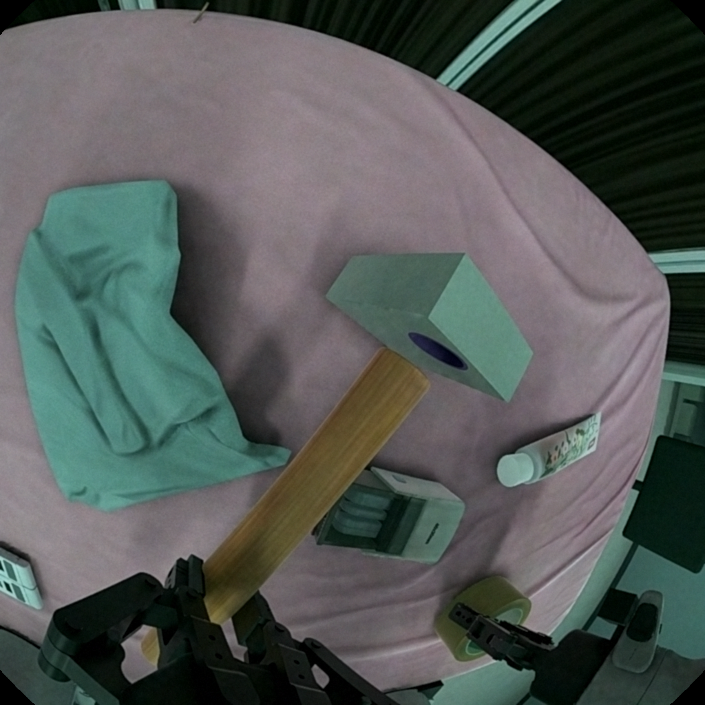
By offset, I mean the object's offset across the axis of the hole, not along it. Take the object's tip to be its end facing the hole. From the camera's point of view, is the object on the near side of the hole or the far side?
The near side.

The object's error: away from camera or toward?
Toward the camera.

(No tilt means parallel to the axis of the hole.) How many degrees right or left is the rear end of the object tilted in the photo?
6° left.

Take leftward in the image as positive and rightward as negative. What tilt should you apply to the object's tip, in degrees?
6°

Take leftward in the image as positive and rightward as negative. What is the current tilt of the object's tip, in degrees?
-6°

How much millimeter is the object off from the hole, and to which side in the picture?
8.9 mm to the left
